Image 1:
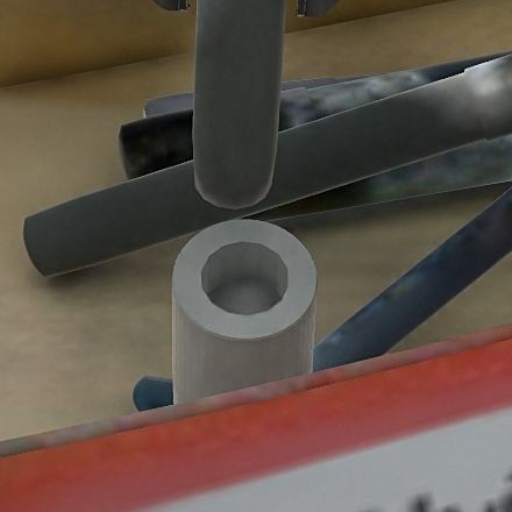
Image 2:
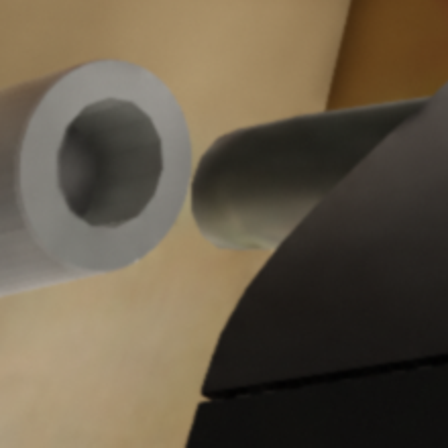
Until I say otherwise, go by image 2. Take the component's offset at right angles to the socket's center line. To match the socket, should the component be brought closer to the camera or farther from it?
Farther

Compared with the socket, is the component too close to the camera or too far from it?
Too close

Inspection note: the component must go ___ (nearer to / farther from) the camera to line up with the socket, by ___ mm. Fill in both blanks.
Farther from, 1.4 mm

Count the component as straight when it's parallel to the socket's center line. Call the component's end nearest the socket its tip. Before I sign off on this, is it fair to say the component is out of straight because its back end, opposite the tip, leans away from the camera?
No

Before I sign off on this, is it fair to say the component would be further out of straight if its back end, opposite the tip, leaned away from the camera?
No

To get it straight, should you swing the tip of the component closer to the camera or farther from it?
closer

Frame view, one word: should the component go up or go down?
up

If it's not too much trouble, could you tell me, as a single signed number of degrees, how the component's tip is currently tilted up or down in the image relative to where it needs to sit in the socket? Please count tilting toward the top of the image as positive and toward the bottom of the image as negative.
+5°
